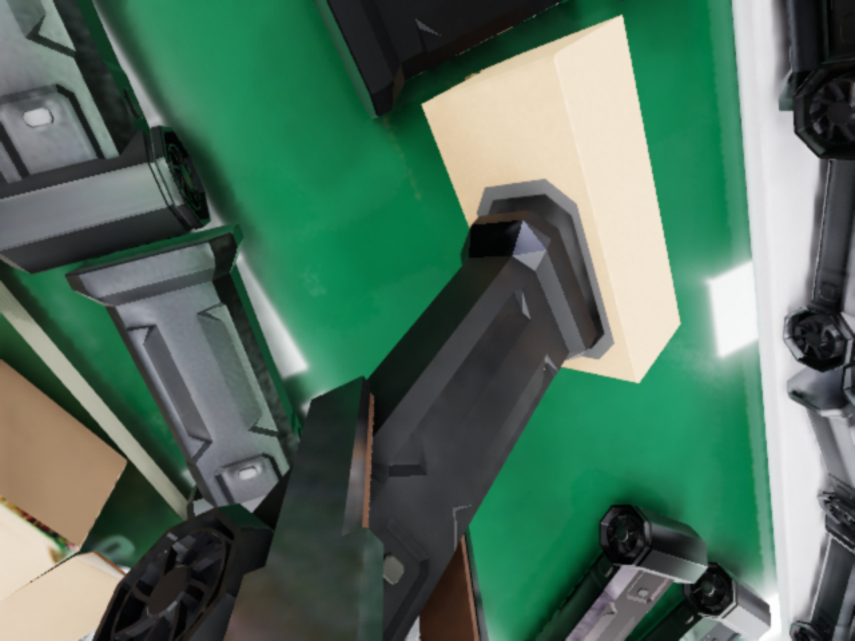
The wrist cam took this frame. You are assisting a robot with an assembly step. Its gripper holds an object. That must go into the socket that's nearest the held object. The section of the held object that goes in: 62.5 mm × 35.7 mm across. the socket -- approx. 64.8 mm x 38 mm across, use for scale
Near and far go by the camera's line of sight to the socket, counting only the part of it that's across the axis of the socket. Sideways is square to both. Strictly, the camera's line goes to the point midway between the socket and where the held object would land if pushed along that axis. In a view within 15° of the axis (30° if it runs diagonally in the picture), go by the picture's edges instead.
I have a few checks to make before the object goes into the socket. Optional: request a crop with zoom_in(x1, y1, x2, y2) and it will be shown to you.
zoom_in(190, 80, 700, 590)
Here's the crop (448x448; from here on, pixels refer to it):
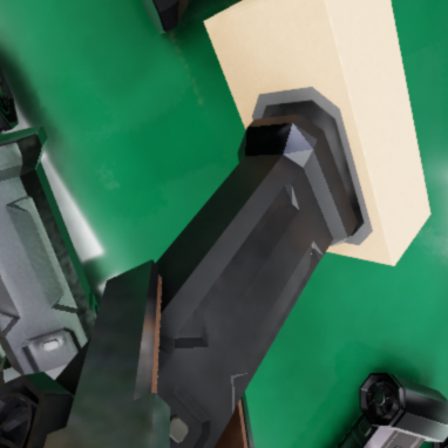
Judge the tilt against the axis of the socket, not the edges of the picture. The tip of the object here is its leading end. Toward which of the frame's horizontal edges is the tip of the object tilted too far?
Toward the top edge
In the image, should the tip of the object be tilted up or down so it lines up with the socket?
down
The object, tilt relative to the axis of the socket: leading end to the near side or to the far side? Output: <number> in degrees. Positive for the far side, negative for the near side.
0.2
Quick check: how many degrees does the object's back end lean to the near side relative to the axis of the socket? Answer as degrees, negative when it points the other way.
0.2
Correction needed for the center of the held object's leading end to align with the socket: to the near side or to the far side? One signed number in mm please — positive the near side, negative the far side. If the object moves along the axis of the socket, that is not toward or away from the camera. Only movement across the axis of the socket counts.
0.1
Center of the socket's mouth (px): [310, 172]
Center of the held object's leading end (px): [303, 178]
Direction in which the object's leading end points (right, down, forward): [0.55, -0.67, 0.49]
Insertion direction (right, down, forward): [0.66, -0.58, 0.48]
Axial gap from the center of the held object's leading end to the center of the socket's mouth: 5.2 mm
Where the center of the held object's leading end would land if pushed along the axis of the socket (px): [310, 172]
